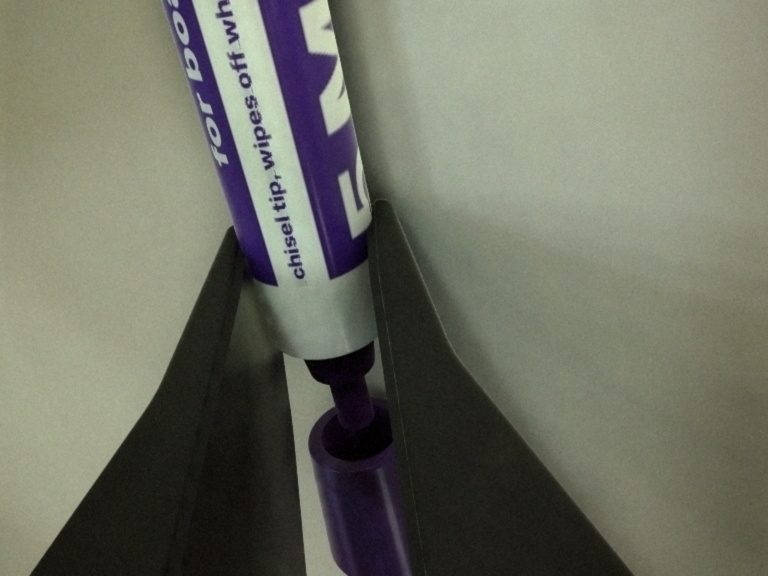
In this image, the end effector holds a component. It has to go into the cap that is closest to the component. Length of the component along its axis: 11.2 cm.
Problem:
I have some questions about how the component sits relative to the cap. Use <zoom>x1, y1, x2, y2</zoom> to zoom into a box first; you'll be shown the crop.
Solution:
<zoom>230, 250, 520, 540</zoom>
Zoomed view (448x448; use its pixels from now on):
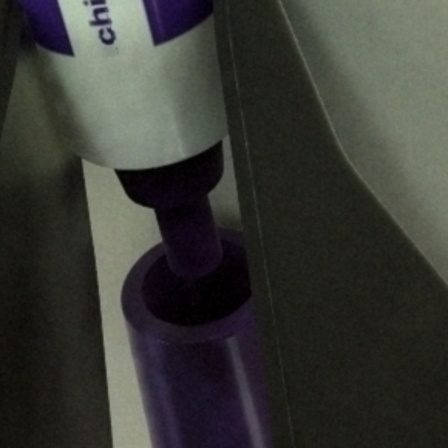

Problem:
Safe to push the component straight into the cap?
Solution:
Yes. It's lined up and straight, so guide it straight in.

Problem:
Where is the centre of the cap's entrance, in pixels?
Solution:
(199, 280)

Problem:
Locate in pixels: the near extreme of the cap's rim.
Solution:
(211, 322)

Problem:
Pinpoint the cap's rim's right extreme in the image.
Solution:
(258, 264)

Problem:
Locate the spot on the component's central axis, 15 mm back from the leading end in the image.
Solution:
(166, 148)

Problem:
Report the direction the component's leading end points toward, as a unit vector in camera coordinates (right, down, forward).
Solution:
[0.18, 0.82, 0.54]

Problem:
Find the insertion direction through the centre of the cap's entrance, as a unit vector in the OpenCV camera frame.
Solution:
[0.18, 0.81, 0.55]

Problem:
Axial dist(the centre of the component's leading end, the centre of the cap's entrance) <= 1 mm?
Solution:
Yes

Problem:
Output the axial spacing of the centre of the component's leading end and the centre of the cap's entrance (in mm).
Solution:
0.7 mm

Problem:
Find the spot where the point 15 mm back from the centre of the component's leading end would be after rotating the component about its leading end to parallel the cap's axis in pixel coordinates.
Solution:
(166, 149)

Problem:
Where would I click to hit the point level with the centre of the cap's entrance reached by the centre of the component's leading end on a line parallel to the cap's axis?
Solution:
(201, 280)
